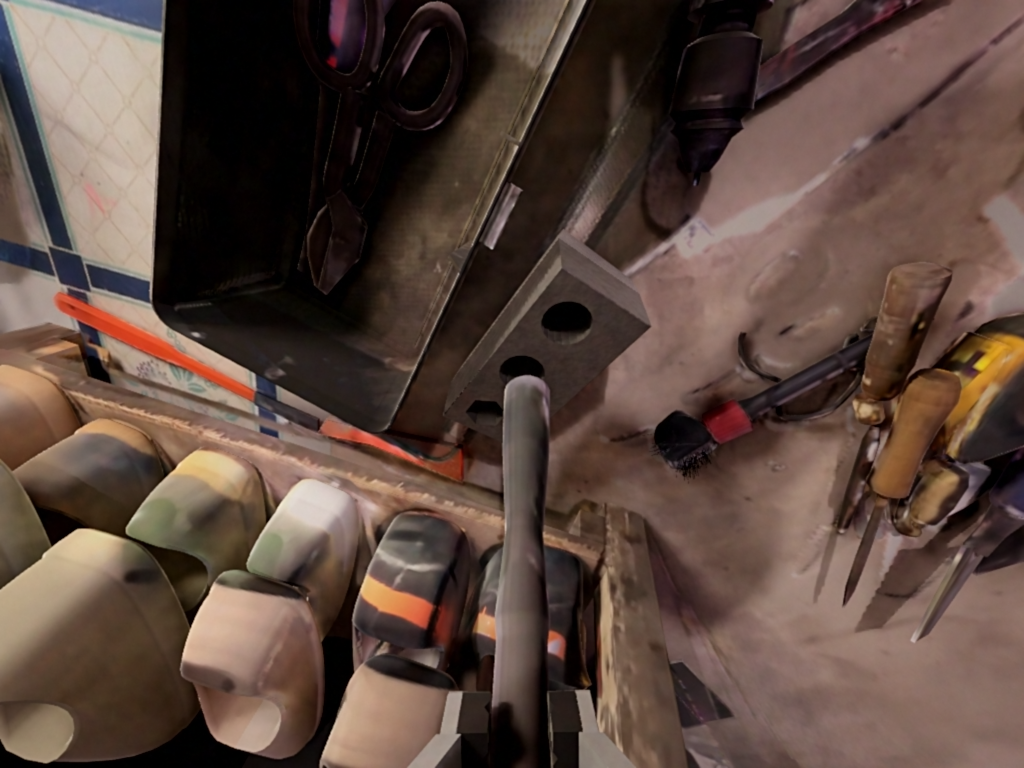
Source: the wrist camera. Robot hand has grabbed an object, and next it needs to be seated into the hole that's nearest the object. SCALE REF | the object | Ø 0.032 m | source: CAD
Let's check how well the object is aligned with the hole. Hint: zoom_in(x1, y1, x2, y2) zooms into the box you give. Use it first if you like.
zoom_in(420, 310, 640, 530)
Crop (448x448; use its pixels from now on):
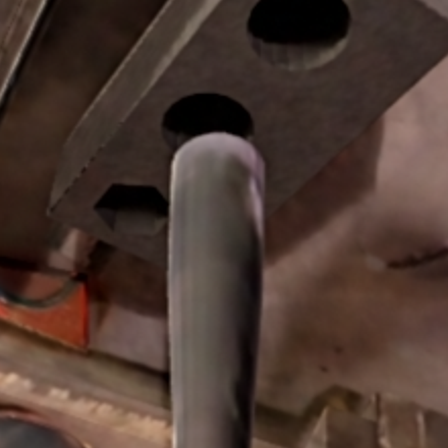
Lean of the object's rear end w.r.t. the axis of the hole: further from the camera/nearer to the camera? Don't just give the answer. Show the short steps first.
Leading end at (218, 153)
50 mm back along its center line: (216, 257)
If it were straight, that would be at (215, 261)
The difference has a component of 3.8 px nearer to the camera
At about 2.04 px/mm, that's 3.8 / 2.04 = 1.9 mm
Its rear end leans asin(1.9 / 50) = 2° that way, so its leading end points further from the camera
Answer: nearer
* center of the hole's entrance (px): (207, 129)
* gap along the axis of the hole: 13.1 mm
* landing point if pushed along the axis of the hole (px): (219, 129)
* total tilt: 2°
